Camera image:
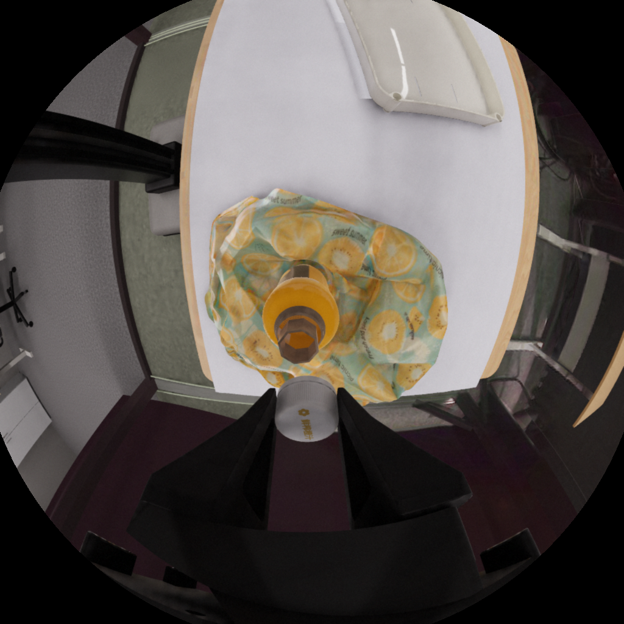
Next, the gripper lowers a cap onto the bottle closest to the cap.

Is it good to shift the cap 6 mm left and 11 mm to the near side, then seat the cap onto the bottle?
Yes. It's already straight, so go ahead.
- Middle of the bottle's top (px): (298, 347)
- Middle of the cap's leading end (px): (307, 397)
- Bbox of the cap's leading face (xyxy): [277, 375, 336, 416]
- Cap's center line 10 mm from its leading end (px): (306, 411)
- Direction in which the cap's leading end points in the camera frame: [-0.01, -0.40, 0.92]
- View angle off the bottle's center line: 32°
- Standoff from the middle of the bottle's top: 32 mm
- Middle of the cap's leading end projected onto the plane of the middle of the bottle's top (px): (307, 362)
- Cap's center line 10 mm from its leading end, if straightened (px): (306, 411)
